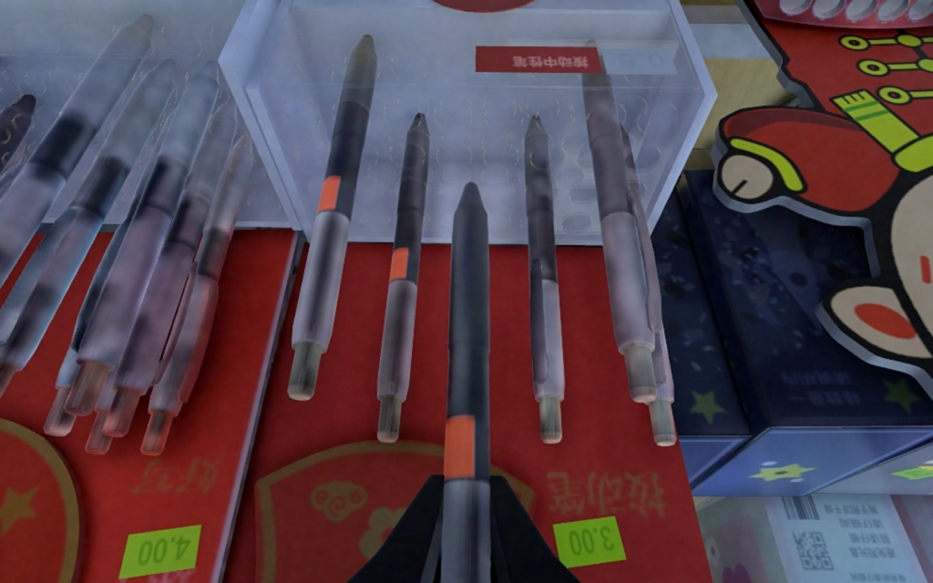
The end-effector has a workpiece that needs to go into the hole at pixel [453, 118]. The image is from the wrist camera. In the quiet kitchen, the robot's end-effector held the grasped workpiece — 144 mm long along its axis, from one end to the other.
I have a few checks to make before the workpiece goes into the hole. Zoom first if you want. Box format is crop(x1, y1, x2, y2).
crop(410, 60, 610, 260)
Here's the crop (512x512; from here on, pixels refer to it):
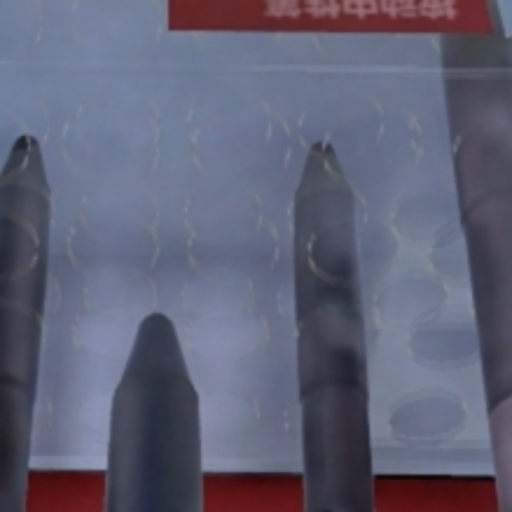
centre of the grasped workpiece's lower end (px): (156, 319)
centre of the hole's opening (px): (111, 148)
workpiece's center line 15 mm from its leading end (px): (155, 412)
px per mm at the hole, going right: 7.6
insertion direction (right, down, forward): [0.01, -0.83, 0.56]
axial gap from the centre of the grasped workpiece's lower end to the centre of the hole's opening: 2.86 cm
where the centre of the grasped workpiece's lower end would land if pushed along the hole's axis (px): (158, 168)
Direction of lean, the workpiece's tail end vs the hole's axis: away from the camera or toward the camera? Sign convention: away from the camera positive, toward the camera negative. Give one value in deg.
0.1
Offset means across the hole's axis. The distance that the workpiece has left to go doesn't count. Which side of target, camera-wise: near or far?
Far.
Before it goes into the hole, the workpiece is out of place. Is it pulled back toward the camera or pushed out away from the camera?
Pushed out
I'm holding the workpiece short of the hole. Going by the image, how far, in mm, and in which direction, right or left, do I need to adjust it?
6.4 mm, left
